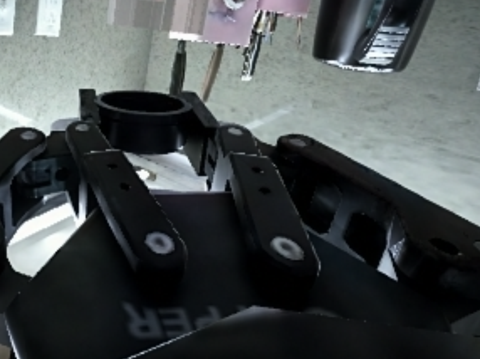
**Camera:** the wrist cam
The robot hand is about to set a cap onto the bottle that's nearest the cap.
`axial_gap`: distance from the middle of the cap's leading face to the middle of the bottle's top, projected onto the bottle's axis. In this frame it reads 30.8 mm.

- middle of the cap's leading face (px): (141, 100)
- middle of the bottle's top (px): (154, 29)
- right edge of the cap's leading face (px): (192, 104)
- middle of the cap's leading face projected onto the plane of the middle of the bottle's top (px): (153, 28)
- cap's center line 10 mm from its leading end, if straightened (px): (138, 122)

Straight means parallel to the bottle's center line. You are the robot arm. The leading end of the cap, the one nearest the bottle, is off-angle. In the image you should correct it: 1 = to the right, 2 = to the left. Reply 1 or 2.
1

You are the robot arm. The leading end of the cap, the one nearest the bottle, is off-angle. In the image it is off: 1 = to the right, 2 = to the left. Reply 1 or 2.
2

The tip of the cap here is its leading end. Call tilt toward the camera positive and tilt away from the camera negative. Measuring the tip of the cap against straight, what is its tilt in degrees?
+2°

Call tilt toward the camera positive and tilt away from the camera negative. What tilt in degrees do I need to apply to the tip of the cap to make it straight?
-2°
